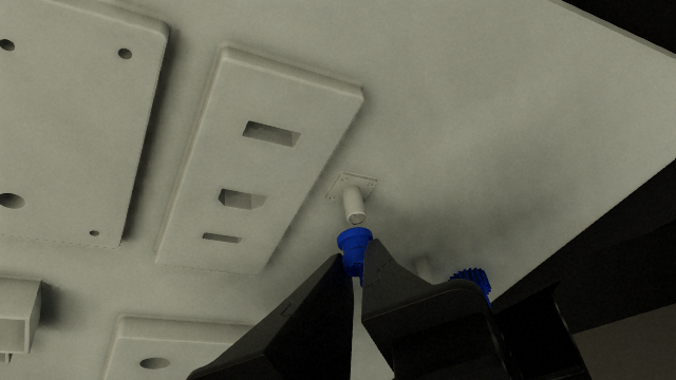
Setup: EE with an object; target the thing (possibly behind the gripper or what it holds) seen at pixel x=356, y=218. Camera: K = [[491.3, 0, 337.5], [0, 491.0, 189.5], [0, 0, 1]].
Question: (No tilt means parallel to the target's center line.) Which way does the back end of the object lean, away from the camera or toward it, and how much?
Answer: Away from the camera, 5 degrees.

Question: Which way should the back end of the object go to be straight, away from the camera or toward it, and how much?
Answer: Toward the camera, 5 degrees.

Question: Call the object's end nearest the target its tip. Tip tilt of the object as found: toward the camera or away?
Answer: As found, the tip is tilted 5° toward the camera.

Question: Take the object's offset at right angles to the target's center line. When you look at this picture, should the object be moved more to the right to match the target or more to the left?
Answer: right
